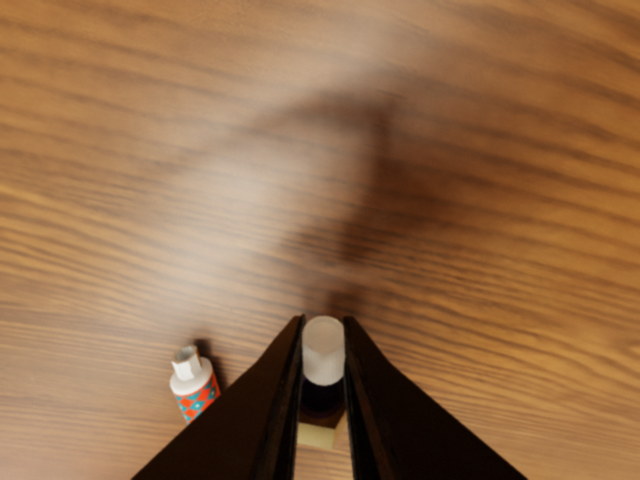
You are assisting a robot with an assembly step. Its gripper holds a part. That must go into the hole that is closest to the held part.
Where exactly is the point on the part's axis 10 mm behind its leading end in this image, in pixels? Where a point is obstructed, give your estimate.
[324, 346]
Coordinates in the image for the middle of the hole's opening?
[319, 385]
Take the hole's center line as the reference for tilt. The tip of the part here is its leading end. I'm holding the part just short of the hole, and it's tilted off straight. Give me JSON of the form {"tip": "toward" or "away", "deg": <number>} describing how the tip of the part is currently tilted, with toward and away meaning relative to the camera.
{"tip": "toward", "deg": 5}
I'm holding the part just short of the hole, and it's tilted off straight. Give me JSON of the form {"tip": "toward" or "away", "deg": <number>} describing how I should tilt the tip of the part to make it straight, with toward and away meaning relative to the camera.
{"tip": "away", "deg": 5}
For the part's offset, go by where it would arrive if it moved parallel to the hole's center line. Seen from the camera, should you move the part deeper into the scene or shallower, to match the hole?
Shallower
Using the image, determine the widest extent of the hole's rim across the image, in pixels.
49 px
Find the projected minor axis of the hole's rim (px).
43 px
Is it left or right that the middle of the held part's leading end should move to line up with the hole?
Left
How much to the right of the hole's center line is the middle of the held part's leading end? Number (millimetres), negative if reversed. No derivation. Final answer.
1.6
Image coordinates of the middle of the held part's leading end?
[323, 361]
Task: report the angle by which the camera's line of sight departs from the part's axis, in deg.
31 degrees
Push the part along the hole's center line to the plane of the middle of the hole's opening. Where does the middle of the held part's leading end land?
[323, 380]
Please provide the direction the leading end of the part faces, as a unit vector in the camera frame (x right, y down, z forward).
[0.00, 0.86, 0.50]
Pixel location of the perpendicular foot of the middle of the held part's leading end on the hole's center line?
[319, 367]
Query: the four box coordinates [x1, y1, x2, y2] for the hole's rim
[297, 363, 340, 411]
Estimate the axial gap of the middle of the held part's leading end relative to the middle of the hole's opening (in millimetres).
16.3 mm
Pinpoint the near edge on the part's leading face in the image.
[323, 386]
